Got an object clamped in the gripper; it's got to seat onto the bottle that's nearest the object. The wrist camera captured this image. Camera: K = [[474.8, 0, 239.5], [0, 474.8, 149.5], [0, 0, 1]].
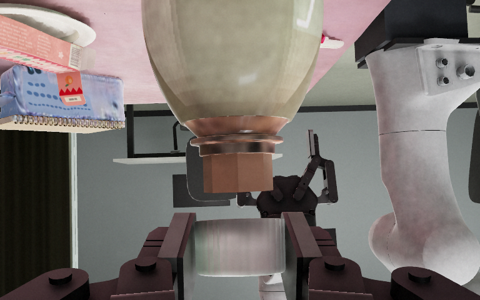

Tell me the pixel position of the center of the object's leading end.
(239, 220)
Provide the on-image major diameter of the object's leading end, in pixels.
90 px
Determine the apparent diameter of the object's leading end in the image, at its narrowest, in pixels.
4 px
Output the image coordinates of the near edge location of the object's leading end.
(239, 218)
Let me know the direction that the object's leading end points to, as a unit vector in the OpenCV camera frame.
[-0.03, -0.98, 0.19]
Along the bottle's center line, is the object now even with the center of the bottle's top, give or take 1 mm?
No
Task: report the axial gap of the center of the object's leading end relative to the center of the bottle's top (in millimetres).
8.9 mm
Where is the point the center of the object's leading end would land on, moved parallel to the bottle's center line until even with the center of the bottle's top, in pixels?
(238, 192)
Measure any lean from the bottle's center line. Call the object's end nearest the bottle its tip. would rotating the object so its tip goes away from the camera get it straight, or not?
no
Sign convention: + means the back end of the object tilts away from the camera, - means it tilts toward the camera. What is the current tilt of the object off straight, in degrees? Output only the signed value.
-7
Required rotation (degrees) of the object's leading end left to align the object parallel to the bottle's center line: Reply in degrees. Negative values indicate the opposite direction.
0
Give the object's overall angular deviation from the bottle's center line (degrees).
7 degrees
